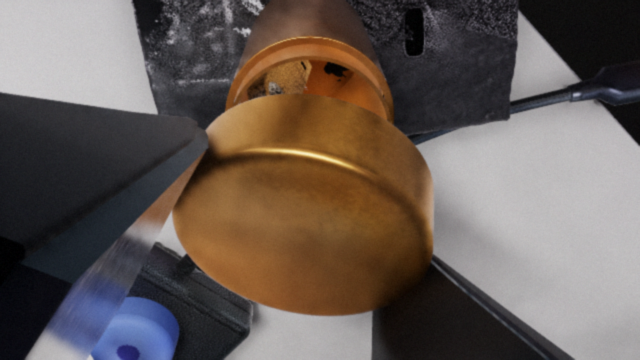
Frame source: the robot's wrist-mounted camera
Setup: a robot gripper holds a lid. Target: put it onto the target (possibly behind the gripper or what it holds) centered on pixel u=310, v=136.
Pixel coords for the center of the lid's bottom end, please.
x=311, y=190
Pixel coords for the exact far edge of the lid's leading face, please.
x=318, y=262
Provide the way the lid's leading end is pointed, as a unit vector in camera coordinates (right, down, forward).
[0.16, -0.71, 0.69]
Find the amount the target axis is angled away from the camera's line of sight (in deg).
24 degrees
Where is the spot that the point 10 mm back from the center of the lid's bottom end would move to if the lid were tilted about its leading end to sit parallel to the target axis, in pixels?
x=312, y=230
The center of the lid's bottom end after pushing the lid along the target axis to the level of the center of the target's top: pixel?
x=310, y=117
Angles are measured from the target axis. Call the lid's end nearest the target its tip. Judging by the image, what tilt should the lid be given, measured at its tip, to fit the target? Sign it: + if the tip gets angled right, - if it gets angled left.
-10°
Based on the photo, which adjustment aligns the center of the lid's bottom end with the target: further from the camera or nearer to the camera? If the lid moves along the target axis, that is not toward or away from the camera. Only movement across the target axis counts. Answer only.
Further
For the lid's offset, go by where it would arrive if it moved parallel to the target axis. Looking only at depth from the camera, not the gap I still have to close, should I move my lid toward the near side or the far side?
Toward the far side.
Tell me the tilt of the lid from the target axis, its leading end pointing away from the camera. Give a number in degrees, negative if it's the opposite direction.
-17
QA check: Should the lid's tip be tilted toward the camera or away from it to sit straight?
The tip should be tilted 17° away from the camera.
